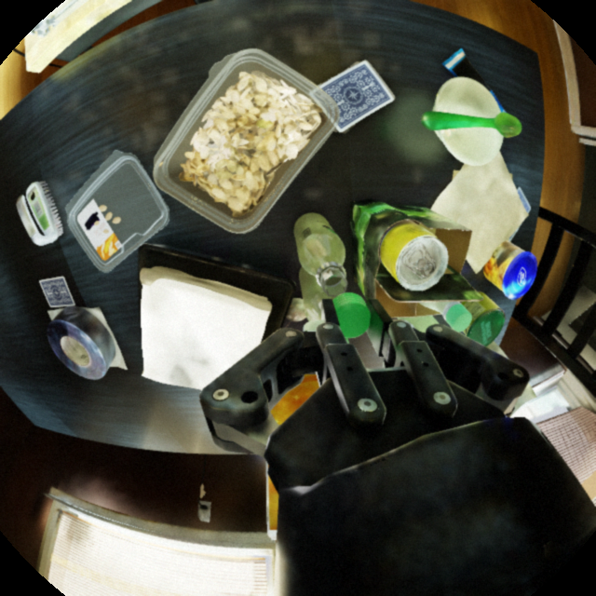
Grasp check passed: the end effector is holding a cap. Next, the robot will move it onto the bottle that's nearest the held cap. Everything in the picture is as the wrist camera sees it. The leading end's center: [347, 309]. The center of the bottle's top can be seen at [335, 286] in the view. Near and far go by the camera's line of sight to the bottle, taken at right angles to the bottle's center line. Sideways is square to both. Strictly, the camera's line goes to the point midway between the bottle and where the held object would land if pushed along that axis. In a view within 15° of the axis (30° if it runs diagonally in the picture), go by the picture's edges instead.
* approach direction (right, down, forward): [-0.07, -0.51, 0.85]
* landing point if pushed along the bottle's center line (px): [337, 285]
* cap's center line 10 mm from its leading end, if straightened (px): [350, 317]

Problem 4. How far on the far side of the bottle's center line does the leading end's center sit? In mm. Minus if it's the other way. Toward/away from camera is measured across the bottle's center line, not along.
-0.1
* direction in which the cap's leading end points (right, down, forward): [0.00, -0.39, 0.92]

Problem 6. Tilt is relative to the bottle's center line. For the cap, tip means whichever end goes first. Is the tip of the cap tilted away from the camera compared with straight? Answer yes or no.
yes
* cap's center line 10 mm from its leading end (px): [349, 315]
